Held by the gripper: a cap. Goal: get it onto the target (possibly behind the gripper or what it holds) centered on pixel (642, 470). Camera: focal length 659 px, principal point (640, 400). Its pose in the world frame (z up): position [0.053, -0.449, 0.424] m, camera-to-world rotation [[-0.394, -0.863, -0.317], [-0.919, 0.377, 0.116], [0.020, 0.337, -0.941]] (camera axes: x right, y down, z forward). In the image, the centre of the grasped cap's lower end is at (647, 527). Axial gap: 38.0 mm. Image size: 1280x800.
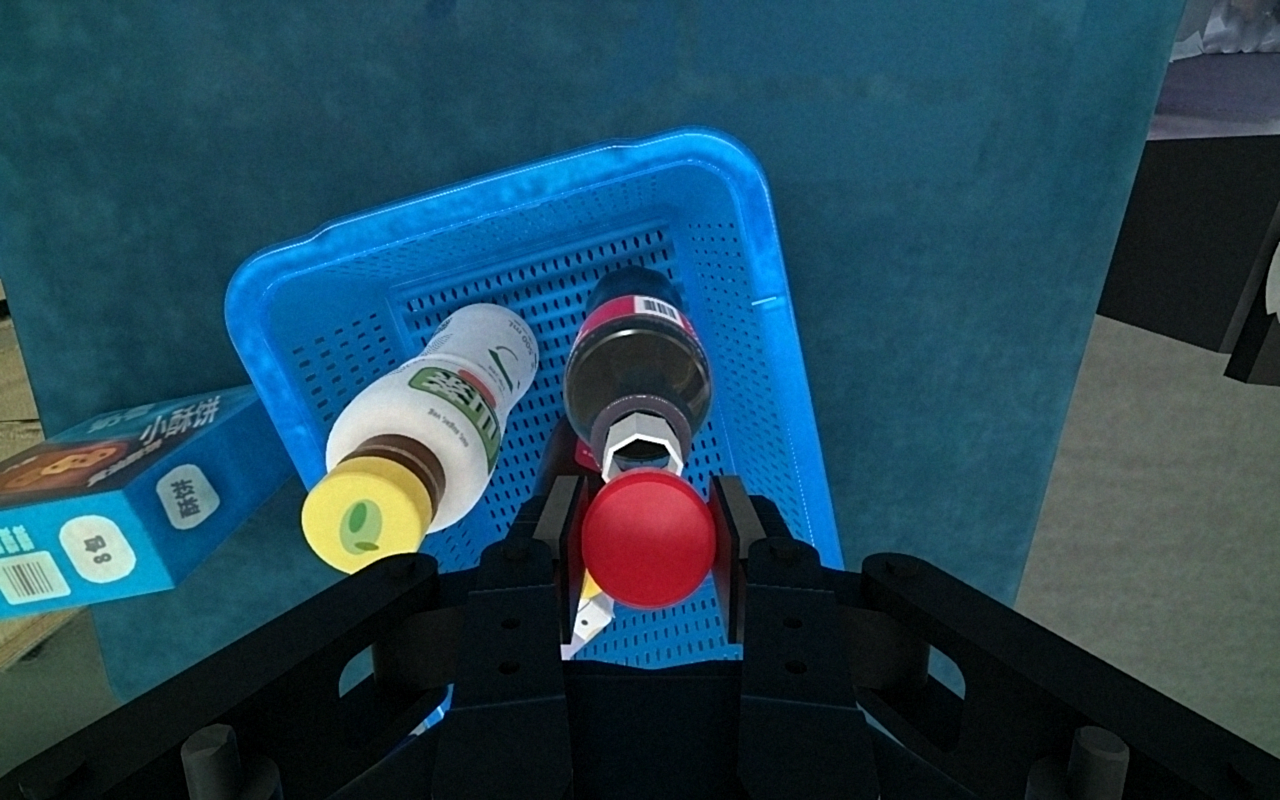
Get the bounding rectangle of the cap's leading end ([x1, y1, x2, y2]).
[587, 467, 707, 588]
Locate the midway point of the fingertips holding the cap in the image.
(648, 524)
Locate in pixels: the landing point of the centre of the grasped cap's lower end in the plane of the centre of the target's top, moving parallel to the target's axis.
(643, 462)
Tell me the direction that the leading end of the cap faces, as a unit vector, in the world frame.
[-0.35, 0.13, -0.93]
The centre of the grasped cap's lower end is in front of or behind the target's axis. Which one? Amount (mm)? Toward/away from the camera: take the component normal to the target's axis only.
2.7 mm in front
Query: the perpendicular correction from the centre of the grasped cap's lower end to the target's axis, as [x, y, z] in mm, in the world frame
[-2.4, 1.4, 0.0]
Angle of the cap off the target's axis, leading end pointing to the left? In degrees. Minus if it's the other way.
0
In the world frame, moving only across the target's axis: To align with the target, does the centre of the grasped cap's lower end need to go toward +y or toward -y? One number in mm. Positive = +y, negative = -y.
1.4
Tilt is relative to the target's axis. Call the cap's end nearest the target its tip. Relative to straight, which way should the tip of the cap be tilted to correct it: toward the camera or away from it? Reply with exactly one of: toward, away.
toward
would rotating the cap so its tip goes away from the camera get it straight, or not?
no
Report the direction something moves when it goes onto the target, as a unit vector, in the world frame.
[0.00, 0.00, -1.00]
